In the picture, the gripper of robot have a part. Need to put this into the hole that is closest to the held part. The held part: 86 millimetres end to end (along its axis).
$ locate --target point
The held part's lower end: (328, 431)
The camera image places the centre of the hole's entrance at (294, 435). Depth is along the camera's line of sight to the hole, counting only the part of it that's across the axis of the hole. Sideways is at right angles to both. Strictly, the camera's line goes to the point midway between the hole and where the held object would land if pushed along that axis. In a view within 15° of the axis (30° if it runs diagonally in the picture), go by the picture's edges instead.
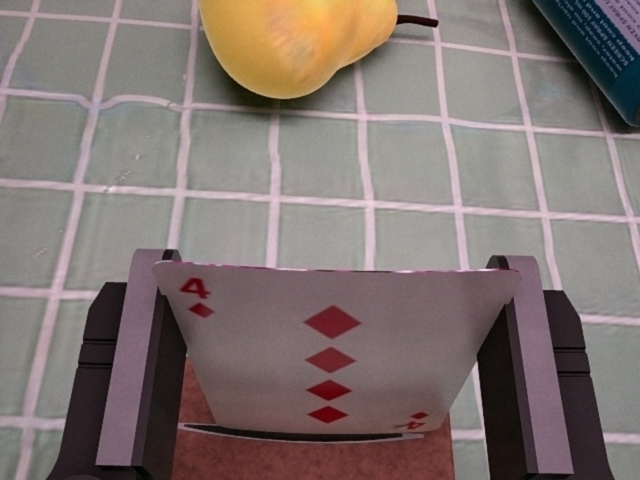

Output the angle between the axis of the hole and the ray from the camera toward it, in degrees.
15.3°
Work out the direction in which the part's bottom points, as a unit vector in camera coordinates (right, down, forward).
[0.00, 0.52, 0.85]
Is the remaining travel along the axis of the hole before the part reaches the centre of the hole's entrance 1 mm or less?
No
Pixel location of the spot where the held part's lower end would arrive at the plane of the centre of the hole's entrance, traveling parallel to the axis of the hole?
(325, 437)
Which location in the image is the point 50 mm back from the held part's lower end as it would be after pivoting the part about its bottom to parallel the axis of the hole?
(359, 361)
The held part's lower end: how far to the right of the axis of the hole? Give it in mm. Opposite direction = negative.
7.8
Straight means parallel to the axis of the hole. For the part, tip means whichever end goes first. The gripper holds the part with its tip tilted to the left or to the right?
The tip is tilted to the right.
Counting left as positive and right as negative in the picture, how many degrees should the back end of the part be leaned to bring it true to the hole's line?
-5.9°
